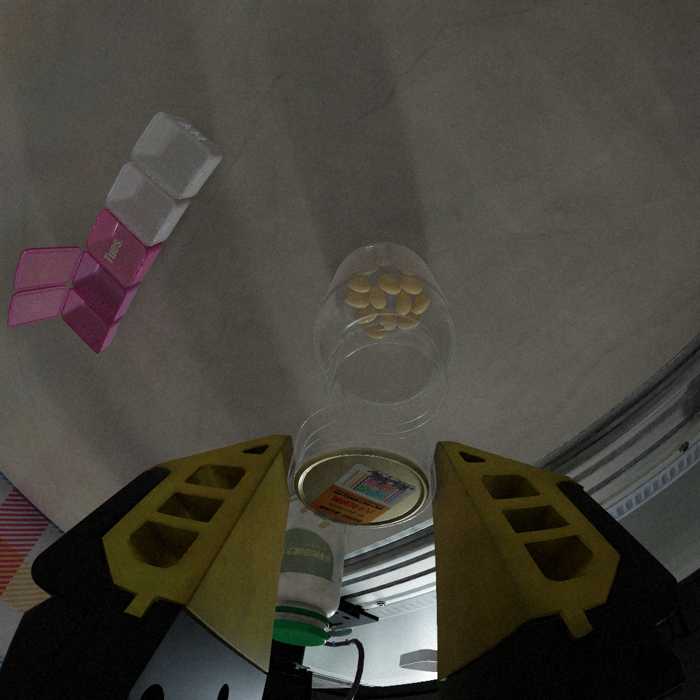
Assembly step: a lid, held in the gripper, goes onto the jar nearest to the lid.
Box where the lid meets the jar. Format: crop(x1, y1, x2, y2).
crop(280, 240, 550, 510)
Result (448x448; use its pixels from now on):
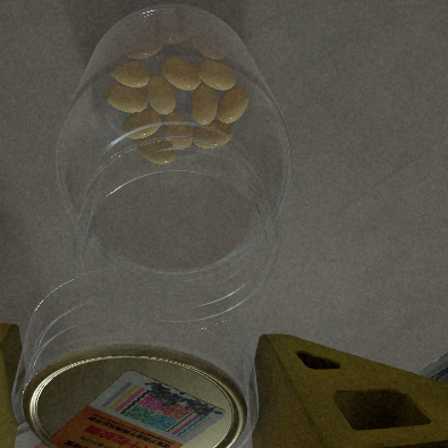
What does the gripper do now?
Tilt the lid's tail end 5.4° nearer to the camera, pivoting on its leading end. Move the lid 5.6 mm to the right and 17.6 mm nearer to the camera. Then push it straight on.
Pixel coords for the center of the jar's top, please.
(176, 255)
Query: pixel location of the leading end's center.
(138, 351)
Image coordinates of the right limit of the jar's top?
(278, 256)
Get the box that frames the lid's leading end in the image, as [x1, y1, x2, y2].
[27, 265, 252, 415]
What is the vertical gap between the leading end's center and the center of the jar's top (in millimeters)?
3.7 mm
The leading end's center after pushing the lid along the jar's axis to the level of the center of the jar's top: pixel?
(139, 336)
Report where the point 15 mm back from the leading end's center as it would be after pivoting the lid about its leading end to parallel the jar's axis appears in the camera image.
(134, 416)
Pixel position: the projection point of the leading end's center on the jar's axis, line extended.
(176, 268)
